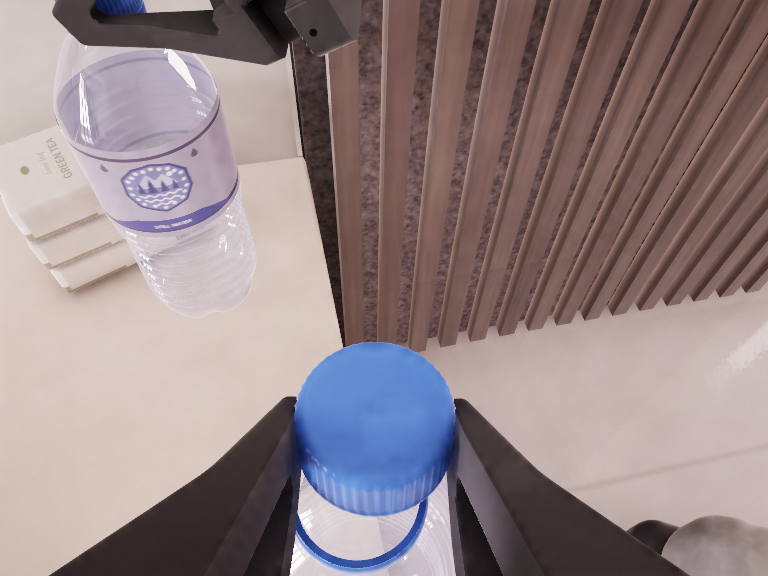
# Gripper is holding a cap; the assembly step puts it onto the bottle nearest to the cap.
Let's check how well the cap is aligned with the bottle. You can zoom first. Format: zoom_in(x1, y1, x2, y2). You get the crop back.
zoom_in(220, 246, 550, 576)
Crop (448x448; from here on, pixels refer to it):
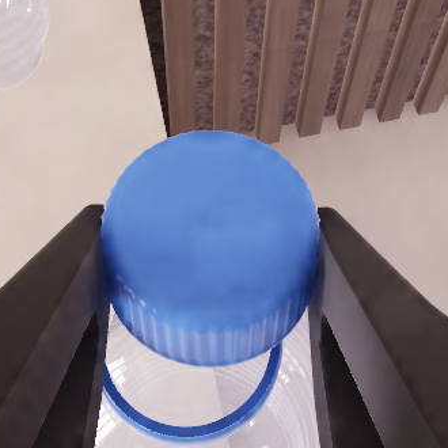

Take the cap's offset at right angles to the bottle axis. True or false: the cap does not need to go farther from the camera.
True

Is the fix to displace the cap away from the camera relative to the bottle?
No

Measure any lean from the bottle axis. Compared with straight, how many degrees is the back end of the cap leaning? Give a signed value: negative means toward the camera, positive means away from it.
+4°

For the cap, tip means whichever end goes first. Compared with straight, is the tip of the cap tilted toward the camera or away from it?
The tip is tilted 4° toward the camera.

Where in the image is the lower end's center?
(210, 261)

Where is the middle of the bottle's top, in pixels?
(186, 315)

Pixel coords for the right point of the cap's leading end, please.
(314, 259)

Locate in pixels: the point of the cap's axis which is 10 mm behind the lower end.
(210, 229)

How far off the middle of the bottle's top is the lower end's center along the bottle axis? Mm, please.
6.1 mm

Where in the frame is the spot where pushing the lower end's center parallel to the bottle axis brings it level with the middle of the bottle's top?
(209, 275)
